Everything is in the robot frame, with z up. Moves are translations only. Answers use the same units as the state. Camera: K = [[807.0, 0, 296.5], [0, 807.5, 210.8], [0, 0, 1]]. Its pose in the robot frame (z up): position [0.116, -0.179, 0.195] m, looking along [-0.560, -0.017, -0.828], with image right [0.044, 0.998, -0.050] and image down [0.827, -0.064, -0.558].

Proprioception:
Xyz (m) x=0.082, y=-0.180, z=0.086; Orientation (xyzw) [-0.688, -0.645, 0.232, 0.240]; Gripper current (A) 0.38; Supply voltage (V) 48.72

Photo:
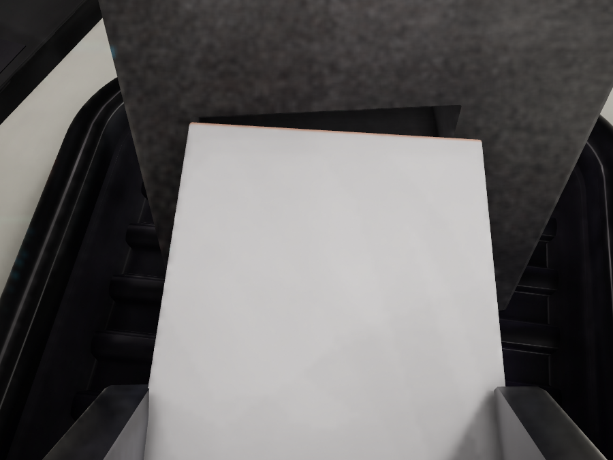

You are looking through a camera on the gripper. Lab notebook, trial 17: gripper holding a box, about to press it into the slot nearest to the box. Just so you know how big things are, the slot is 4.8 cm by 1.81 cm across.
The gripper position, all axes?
x=0.082, y=-0.180, z=0.086
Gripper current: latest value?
0.38 A
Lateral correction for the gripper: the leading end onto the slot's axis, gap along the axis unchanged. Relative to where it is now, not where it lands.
x=0.000, y=0.000, z=-0.010
